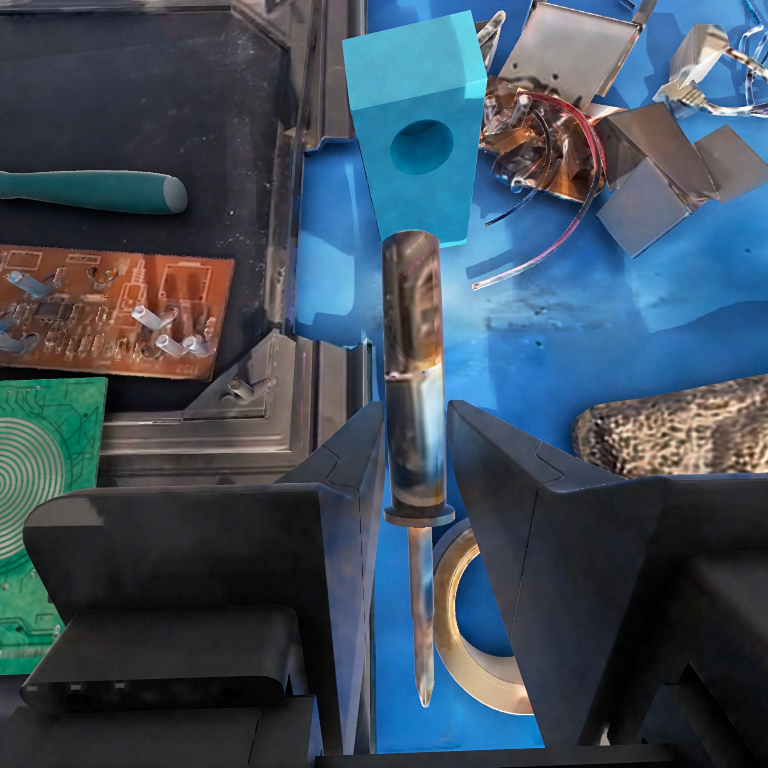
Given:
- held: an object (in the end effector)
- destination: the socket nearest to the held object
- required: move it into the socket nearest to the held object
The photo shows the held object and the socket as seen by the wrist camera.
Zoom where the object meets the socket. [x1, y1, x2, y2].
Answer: [180, 40, 590, 450]
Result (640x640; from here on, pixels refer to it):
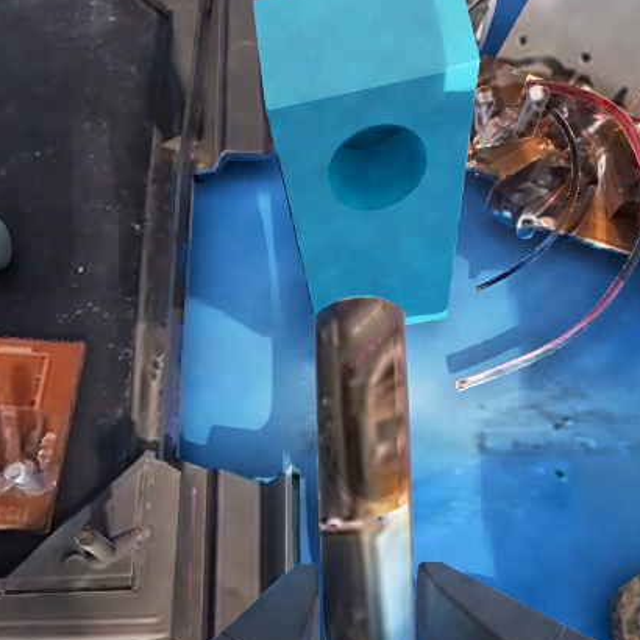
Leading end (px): (359, 311)
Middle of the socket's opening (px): (376, 170)
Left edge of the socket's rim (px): (327, 183)
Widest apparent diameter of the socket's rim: 105 px
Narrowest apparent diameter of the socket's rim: 81 px
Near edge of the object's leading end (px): (352, 290)
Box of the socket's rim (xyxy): [326, 124, 427, 210]
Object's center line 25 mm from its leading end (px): (363, 441)
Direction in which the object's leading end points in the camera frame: [-0.03, -1.00, 0.07]
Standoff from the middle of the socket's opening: 29.0 mm
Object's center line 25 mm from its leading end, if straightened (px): (377, 431)
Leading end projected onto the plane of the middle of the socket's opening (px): (340, 188)
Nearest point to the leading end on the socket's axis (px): (399, 296)
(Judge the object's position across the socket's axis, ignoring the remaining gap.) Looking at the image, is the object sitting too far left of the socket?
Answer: Yes
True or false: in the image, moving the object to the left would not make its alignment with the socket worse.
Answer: False
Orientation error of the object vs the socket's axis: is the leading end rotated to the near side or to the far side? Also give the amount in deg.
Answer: 10° to the near side
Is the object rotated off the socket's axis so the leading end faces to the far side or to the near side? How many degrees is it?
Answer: 10° to the near side
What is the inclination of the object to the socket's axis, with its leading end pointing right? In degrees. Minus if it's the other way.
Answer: 7
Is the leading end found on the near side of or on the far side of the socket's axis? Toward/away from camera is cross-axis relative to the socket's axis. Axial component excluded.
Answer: Far side
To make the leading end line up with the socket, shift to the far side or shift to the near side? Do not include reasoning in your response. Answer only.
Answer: Near side
